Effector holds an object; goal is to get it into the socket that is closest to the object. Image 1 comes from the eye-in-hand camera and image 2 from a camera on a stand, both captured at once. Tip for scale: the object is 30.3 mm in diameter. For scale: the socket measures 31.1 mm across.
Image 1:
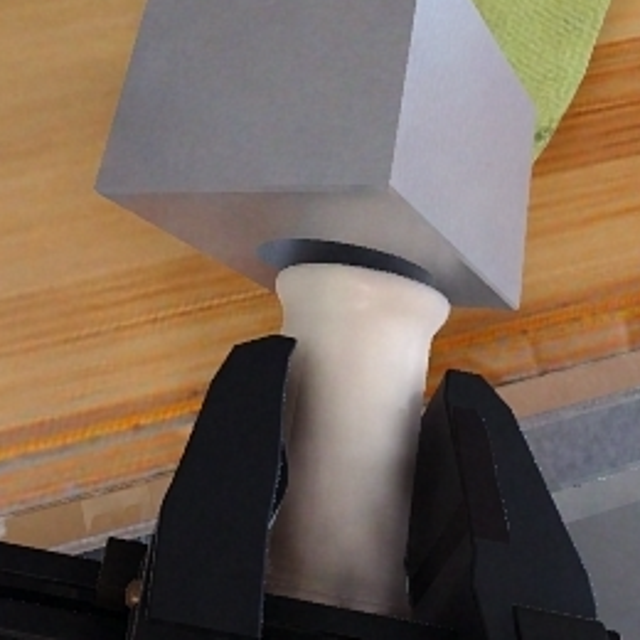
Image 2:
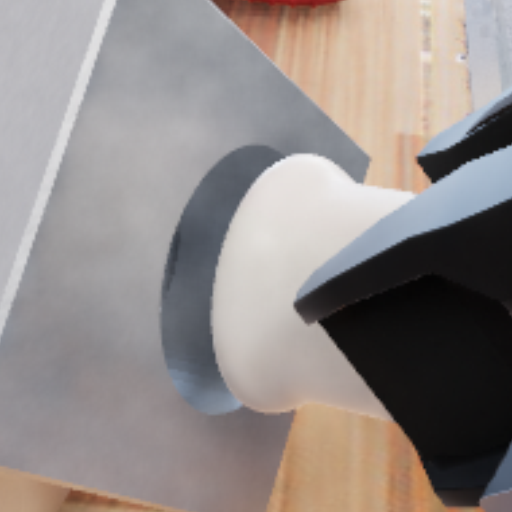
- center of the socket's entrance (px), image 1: (343, 268)
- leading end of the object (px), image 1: (362, 287)
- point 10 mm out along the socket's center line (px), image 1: (334, 324)
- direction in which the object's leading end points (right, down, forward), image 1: [0.20, -0.91, 0.36]
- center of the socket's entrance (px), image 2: (242, 280)
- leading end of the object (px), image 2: (279, 281)
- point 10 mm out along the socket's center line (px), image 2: (318, 296)
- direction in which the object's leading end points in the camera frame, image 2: [-0.87, -0.18, 0.45]
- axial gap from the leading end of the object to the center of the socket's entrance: 2.0 mm
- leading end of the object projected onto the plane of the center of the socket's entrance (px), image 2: (265, 278)
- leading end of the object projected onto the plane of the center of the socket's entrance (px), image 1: (364, 276)

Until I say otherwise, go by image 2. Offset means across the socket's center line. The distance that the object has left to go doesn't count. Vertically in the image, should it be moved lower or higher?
Lower

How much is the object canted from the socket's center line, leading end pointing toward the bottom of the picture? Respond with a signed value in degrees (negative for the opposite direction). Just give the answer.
0

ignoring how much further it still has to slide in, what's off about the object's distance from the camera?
it's too far

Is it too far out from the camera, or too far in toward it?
Too far out from the camera, 5.1 mm.

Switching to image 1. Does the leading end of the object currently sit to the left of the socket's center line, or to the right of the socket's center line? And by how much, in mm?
right, 3.7 mm

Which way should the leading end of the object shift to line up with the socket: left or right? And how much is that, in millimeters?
left, 3.7 mm
